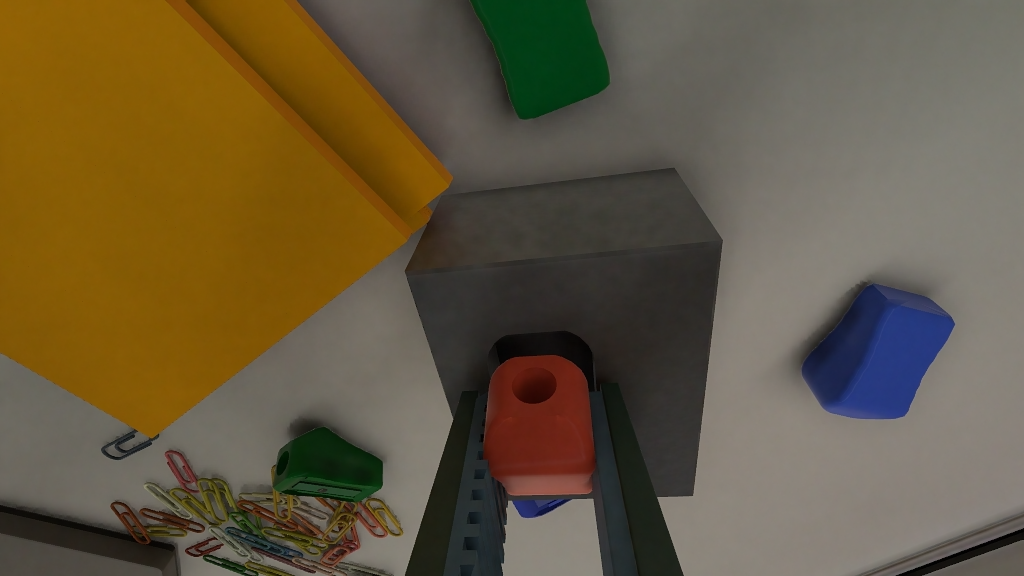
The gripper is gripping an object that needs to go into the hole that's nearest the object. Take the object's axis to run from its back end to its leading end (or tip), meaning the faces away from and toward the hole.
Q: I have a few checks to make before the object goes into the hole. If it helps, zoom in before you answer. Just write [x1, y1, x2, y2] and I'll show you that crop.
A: [410, 280, 660, 530]
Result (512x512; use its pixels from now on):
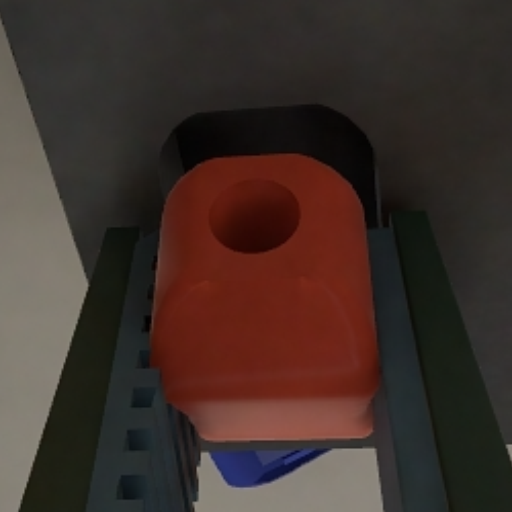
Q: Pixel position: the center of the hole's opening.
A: [277, 243]
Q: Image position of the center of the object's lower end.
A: [271, 266]
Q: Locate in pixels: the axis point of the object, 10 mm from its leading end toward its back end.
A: [272, 355]
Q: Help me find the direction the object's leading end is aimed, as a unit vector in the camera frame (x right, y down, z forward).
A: [0.04, -0.64, 0.76]
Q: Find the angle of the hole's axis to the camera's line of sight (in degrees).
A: 48
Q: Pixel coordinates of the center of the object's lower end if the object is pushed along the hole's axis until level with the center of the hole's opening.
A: [271, 246]
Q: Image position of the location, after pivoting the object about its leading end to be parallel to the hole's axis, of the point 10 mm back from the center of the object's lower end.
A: [270, 349]
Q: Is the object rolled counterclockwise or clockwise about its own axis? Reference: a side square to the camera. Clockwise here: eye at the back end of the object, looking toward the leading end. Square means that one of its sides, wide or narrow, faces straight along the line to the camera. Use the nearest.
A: Counterclockwise
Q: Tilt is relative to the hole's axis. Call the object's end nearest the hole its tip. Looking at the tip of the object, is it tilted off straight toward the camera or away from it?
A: Toward
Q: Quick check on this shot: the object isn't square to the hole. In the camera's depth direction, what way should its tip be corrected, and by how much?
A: Away from the camera, 6°
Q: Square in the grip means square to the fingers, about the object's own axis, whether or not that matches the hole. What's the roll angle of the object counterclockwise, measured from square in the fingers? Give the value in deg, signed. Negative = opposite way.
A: 1
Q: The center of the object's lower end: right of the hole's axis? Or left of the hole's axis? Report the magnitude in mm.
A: 0.6 mm left
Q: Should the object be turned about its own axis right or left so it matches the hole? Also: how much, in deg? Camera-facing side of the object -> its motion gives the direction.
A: 1 degree left
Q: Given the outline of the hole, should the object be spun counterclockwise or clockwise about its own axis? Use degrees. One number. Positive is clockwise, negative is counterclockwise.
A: -1
